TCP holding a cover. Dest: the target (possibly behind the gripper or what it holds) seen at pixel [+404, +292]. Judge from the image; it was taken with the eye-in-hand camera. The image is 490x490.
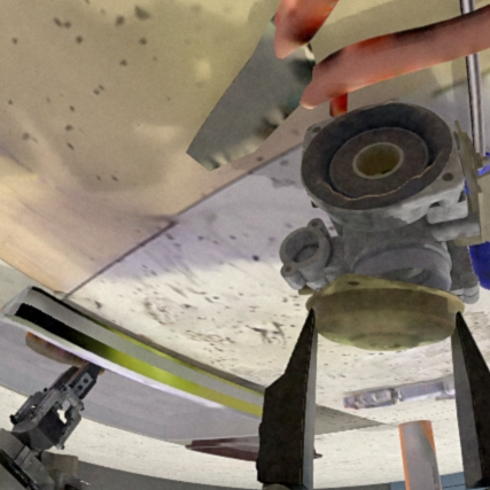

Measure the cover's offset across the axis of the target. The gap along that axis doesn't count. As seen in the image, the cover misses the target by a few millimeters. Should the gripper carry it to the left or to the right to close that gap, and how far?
To the right, 7.1 mm

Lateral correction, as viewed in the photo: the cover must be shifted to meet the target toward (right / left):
Right

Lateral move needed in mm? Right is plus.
7.1 mm

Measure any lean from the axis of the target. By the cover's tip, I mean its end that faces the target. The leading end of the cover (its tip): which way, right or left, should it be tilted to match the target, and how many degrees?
Left, 6°

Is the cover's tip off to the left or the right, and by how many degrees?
The right, 6°

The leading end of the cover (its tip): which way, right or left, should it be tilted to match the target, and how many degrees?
Left, 6°

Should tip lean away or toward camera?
away

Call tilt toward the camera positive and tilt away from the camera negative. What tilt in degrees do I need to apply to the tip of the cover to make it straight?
-10°

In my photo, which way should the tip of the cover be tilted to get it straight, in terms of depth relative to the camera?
Away from the camera

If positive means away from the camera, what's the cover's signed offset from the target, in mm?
-6.6 mm

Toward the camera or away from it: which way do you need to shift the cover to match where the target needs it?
Away

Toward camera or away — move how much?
6.6 mm away from the camera.
